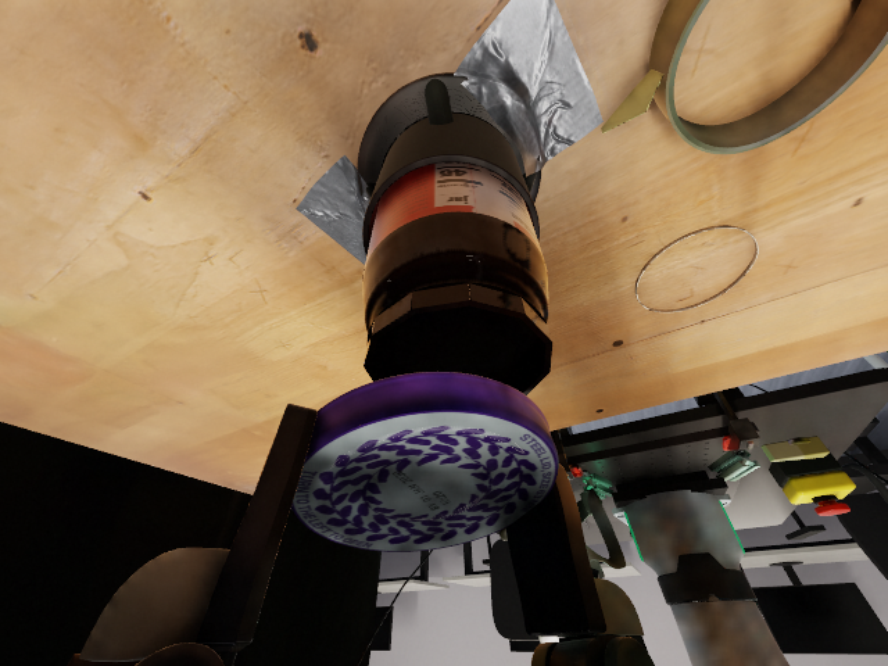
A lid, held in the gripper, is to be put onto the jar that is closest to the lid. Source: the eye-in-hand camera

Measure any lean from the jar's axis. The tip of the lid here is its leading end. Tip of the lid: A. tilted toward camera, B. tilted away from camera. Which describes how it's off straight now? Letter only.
B
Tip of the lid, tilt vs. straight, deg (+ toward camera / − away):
-11°
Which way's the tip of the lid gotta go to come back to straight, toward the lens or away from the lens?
Toward
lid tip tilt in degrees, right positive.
-6
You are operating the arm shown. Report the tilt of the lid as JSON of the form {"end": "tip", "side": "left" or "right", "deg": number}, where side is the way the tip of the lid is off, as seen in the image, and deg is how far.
{"end": "tip", "side": "left", "deg": 6}
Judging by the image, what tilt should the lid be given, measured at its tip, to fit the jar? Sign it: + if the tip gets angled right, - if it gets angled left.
6°
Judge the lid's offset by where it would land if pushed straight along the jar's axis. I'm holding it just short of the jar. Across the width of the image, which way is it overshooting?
To the left.
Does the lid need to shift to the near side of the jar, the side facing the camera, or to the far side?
near
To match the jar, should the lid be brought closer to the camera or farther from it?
Closer
